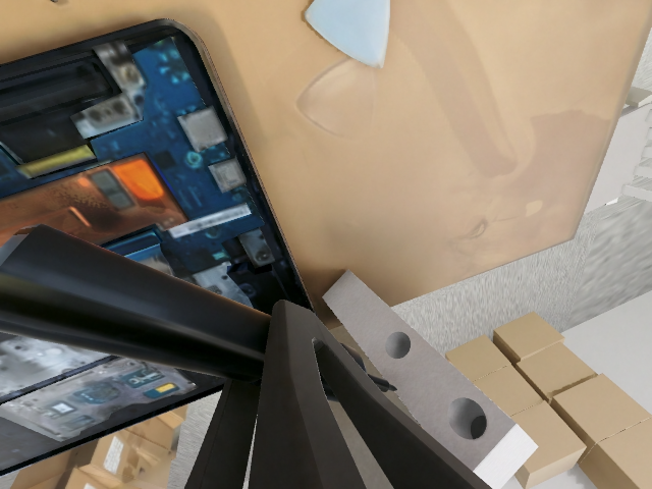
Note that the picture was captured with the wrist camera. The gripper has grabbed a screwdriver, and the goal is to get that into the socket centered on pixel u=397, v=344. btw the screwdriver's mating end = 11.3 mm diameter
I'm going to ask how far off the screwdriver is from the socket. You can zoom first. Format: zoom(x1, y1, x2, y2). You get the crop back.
zoom(250, 239, 500, 489)
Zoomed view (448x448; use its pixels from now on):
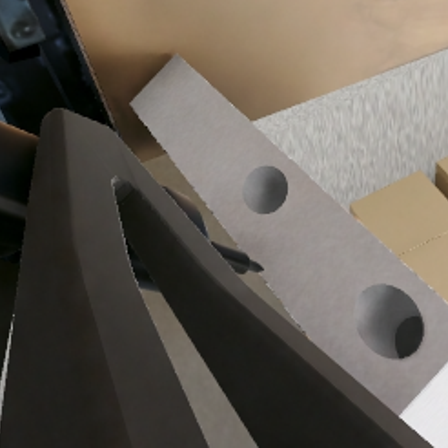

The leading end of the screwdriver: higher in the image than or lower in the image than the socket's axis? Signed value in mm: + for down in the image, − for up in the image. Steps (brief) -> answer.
Leading end at (262, 269), socket at (264, 189)
Gap along the axis ≈ 3.9 mm
Pushed straight in, it lands at (269, 273)
Its miss has a component of 82.8 px down in the image
Scale that way ≈ 3.9 px/mm
Offset = 82.8 / 3.9 = 21.2 mm
So: 21.2

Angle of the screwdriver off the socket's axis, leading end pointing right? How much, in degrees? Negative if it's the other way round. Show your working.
Leading end at (262, 269)
50 mm back along its center line: (127, 227)
If it were straight, that would be at (146, 195)
The difference has a component of 21.7 px left
At about 4.47 px/mm, that's 21.7 / 4.47 = 4.9 mm
Its tail end leans asin(4.9 / 50) = 6° that way, so its leading end points right
So: 6

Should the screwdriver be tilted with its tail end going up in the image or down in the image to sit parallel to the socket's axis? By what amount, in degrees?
5° up

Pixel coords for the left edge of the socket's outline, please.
(242, 195)

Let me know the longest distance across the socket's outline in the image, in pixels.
50

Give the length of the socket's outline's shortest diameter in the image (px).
45

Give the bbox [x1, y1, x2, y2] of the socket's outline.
[242, 165, 288, 214]
